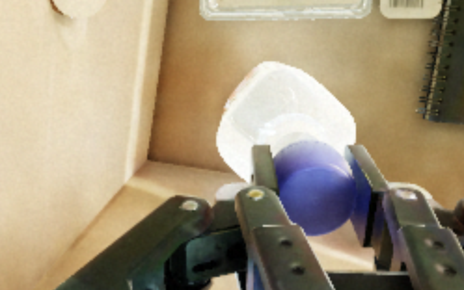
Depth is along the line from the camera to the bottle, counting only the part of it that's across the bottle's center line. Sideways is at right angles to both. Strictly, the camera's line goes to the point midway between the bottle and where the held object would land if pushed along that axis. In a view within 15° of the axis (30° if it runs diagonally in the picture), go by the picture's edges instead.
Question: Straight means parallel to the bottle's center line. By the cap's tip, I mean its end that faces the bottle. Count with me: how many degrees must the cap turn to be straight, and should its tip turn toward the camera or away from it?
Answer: 9 degrees, away from the camera.
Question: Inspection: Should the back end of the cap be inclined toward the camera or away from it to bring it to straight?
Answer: The back end should be inclined 9° toward the camera.
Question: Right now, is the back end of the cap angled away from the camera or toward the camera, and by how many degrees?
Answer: Away from the camera, 9 degrees
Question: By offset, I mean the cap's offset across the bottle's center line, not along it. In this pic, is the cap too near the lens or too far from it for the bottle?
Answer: Too far
